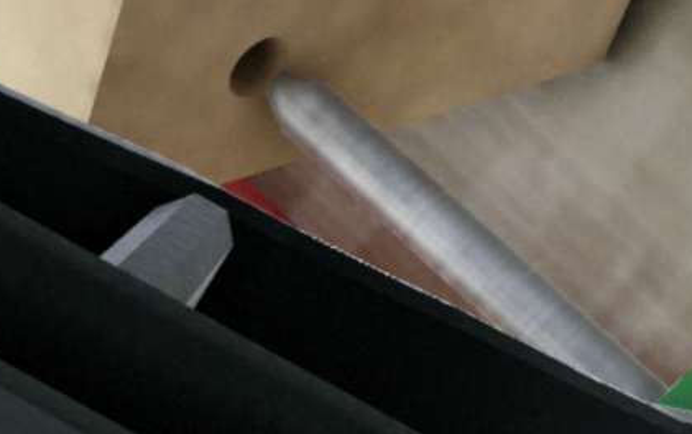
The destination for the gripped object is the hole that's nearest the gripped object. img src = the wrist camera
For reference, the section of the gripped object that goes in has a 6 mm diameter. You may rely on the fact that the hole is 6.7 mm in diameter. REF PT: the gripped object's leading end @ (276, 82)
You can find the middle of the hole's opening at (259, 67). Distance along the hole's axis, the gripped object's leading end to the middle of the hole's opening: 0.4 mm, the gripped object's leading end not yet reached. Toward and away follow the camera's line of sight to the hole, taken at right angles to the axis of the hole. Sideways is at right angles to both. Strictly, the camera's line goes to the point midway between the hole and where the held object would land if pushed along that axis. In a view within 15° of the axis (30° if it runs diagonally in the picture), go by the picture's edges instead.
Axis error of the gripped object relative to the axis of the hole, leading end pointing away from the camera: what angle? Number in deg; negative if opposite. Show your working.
Leading end at (276, 82)
30 mm back along its center line: (506, 289)
If it were straight, that would be at (504, 280)
The difference has a component of 7.5 px away from the camera
At about 4.28 px/mm, that's 7.5 / 4.28 = 1.8 mm
Its tail end leans asin(1.8 / 30) = 3° that way, so its leading end points toward the camera
Answer: -3
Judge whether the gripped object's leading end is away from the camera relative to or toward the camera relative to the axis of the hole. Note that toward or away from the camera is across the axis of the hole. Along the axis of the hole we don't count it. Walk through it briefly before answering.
Leading end at (276, 82), hole at (259, 67)
Gap along the axis ≈ 0.4 mm
Pushed straight in, it lands at (273, 79)
Its miss has a component of 19.2 px away from the camera
Scale that way ≈ 5.87 px/mm
Offset = 19.2 / 5.87 = 3.3 mm
Answer: away
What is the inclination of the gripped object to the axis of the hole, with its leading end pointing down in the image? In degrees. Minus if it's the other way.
-1
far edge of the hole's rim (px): (273, 80)
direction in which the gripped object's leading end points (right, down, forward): [-0.74, -0.61, 0.28]
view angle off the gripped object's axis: 62°
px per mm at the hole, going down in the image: 11.2
